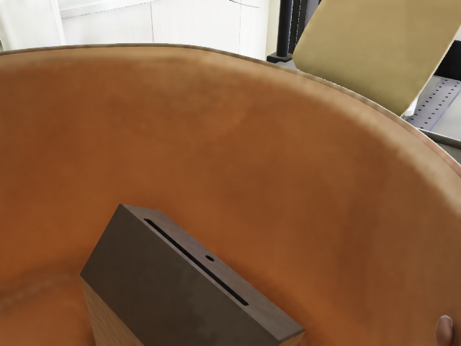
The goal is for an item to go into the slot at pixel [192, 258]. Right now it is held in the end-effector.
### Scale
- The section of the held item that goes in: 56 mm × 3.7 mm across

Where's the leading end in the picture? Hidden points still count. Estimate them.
(337, 92)
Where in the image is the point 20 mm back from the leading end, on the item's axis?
(365, 48)
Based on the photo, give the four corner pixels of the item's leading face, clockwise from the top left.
(292, 66), (294, 67), (387, 121), (385, 120)
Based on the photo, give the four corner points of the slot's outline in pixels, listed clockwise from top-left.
(142, 218), (149, 219), (249, 304), (244, 306)
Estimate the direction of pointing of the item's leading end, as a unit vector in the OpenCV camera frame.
[-0.48, 0.83, 0.29]
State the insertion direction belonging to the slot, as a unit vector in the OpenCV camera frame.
[-0.51, 0.86, 0.10]
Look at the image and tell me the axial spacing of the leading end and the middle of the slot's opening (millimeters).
85.2
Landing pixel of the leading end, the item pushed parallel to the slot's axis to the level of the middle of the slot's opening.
(232, 264)
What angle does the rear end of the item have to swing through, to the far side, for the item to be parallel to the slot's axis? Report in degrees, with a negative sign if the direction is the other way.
11
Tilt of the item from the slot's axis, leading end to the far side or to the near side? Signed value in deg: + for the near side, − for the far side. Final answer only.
-11
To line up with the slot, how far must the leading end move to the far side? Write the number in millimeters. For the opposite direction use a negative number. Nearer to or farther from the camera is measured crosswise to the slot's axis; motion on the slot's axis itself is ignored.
-21.6
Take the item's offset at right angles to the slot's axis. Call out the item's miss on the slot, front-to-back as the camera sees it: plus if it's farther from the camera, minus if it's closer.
+21.6 mm
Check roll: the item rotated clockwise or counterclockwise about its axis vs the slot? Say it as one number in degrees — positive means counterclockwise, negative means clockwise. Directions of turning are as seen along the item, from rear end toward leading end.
0
